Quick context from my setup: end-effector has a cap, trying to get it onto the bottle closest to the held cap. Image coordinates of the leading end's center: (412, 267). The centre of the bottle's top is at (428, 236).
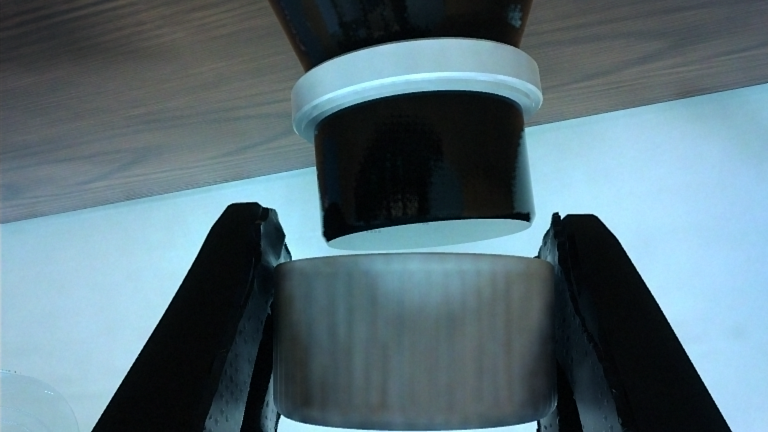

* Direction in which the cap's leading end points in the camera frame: [-0.01, -0.99, 0.17]
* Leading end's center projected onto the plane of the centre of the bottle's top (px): (409, 233)
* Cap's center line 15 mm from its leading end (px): (414, 407)
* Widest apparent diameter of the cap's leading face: 280 px
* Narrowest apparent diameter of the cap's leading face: 26 px
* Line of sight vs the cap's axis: 85 deg
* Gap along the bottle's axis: 3.8 mm
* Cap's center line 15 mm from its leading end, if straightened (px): (425, 407)
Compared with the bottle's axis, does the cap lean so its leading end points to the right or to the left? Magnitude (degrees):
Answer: Right, 5 deg
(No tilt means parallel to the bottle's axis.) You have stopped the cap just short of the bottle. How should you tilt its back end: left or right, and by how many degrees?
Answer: Right, 5°
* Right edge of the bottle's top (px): (536, 226)
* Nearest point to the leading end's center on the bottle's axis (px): (431, 268)
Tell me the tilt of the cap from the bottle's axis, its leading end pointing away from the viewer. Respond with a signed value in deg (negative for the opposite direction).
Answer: 1
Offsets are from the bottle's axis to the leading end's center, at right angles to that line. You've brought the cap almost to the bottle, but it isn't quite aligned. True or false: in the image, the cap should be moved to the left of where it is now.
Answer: False
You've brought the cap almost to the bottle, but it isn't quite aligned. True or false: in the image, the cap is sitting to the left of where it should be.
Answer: True
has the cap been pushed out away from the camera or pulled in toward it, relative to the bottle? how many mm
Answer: pulled in toward the camera, 4.4 mm
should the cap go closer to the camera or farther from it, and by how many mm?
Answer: farther from the camera, 4.4 mm
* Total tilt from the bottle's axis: 5 deg
